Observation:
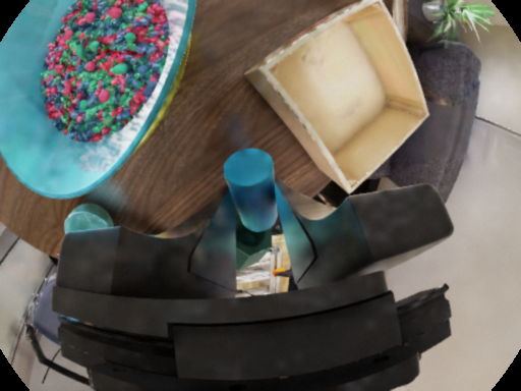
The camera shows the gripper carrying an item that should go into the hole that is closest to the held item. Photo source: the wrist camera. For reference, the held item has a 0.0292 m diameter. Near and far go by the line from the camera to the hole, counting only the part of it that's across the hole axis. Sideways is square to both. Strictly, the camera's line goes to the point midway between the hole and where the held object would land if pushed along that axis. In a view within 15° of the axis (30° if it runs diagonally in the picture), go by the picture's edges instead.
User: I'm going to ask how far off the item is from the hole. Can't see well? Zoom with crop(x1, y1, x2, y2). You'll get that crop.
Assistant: crop(210, 130, 340, 260)
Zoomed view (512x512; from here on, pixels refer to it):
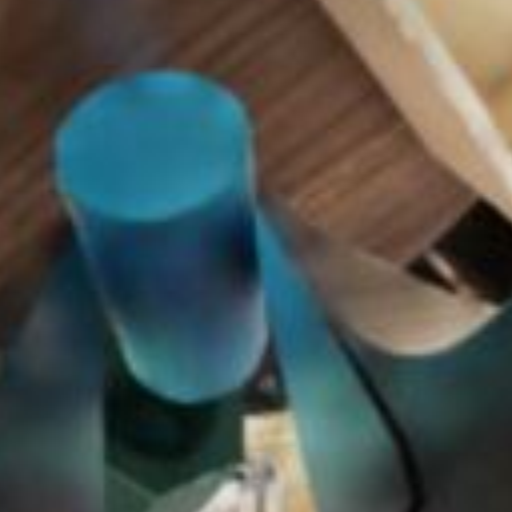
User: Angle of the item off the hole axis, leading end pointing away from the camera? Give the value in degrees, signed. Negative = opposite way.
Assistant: 14
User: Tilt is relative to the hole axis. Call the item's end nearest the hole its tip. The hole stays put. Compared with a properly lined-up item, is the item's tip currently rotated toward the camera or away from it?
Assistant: The tip is rotated 14° away from the camera.
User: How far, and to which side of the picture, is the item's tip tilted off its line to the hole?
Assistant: 19° to the right
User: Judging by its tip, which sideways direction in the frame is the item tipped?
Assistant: Right
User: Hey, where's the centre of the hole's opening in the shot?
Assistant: (157, 400)
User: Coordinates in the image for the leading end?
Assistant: (194, 337)
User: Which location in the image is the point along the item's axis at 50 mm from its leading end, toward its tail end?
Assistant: (159, 181)
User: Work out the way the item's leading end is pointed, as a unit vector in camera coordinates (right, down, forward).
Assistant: [0.10, 0.56, 0.82]
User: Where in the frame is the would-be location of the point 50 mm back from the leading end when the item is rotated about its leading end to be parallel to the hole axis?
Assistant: (288, 172)
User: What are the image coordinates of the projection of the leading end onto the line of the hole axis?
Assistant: (195, 334)
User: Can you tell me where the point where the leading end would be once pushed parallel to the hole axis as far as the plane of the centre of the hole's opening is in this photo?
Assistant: (157, 403)
